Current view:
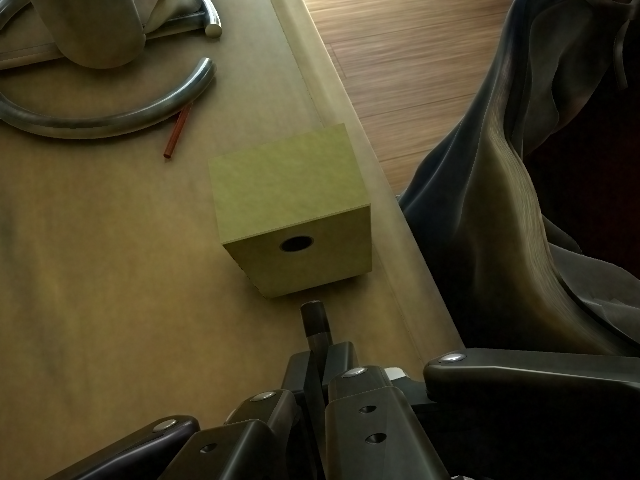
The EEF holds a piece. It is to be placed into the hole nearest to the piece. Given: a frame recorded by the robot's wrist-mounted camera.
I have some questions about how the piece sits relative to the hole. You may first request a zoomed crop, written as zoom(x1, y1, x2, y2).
zoom(200, 180, 420, 400)
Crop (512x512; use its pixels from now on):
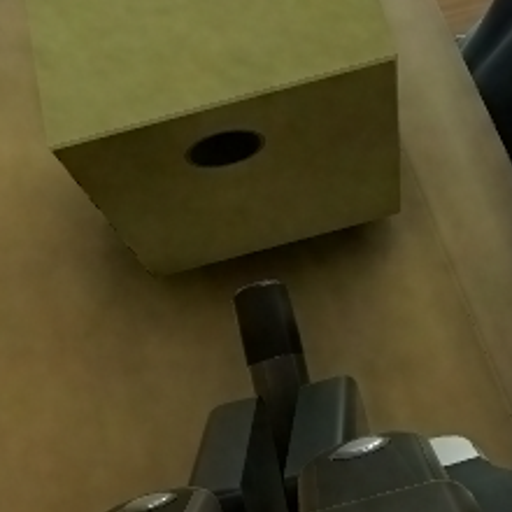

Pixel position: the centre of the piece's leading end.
(258, 286)

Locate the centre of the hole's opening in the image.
(225, 149)

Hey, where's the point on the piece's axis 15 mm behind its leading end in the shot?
(284, 395)

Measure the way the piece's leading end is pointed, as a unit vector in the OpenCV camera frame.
[-0.24, -0.92, 0.32]

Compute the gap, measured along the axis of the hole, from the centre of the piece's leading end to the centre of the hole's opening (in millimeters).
21.1 mm

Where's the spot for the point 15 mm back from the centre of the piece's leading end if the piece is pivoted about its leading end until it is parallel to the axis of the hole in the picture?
(283, 394)

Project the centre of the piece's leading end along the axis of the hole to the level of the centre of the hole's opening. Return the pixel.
(226, 150)

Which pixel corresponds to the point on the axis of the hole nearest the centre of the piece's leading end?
(257, 285)

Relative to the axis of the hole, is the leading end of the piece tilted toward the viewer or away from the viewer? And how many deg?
Toward, 5.9°

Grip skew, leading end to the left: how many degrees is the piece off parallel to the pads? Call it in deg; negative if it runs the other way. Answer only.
0.5

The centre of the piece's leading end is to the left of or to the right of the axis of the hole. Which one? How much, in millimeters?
Right, 0.1 mm
